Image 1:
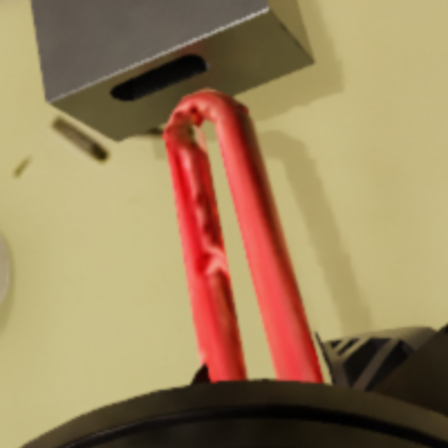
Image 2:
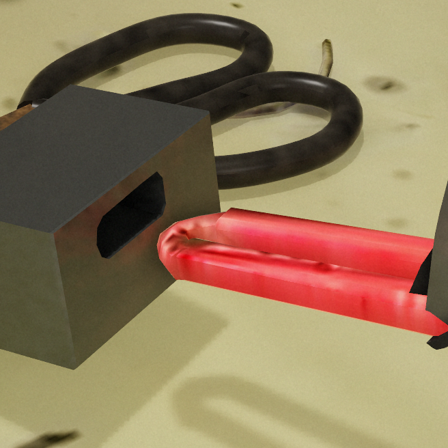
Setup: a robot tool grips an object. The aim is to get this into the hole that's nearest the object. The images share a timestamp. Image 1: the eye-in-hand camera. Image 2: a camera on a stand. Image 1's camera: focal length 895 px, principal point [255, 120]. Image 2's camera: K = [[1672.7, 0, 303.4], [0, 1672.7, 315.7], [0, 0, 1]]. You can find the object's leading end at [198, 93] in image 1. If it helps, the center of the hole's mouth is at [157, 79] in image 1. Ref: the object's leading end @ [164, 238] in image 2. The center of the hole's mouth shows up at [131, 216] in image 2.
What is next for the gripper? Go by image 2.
Swing the object's back end 2.1° toward the bottom of the picture and 2.0° to the far side, pivoting on its leading end. Shift the object 3.0 mm toward the top of the picture and 9.5 mm to the near side. Then guide it straight in.
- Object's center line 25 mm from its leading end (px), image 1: [217, 188]
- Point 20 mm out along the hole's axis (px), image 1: [174, 156]
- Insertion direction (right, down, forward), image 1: [-0.23, -0.88, 0.41]
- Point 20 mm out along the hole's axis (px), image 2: [212, 235]
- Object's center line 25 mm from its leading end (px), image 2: [265, 257]
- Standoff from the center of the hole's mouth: 3.2 mm
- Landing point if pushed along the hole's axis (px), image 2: [152, 235]
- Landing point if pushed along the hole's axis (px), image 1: [195, 81]

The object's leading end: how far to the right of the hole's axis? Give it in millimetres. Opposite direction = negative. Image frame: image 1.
8.5

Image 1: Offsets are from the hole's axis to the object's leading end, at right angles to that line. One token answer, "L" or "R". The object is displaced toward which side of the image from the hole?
R

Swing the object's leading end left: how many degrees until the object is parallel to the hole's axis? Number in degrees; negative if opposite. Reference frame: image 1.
1.4
